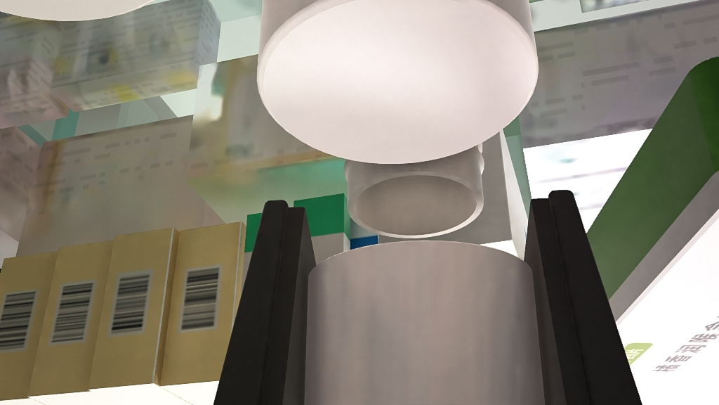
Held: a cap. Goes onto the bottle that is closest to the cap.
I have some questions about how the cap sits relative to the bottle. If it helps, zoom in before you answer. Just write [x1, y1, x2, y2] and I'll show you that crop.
[270, 35, 640, 405]
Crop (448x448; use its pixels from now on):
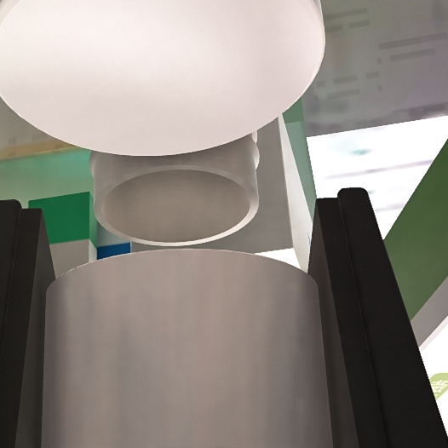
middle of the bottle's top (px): (175, 208)
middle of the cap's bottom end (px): (180, 297)
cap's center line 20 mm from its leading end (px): (184, 432)
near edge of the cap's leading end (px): (178, 247)
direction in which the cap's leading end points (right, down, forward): [0.00, -0.91, 0.41]
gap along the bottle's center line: 15.3 mm
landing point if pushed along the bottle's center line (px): (176, 207)
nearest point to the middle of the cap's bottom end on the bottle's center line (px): (180, 297)
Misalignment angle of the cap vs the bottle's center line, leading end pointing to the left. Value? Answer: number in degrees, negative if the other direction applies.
-1
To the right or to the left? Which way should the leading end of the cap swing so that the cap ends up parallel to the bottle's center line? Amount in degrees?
left, 1°
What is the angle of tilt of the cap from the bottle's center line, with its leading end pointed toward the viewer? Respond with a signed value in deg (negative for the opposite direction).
5
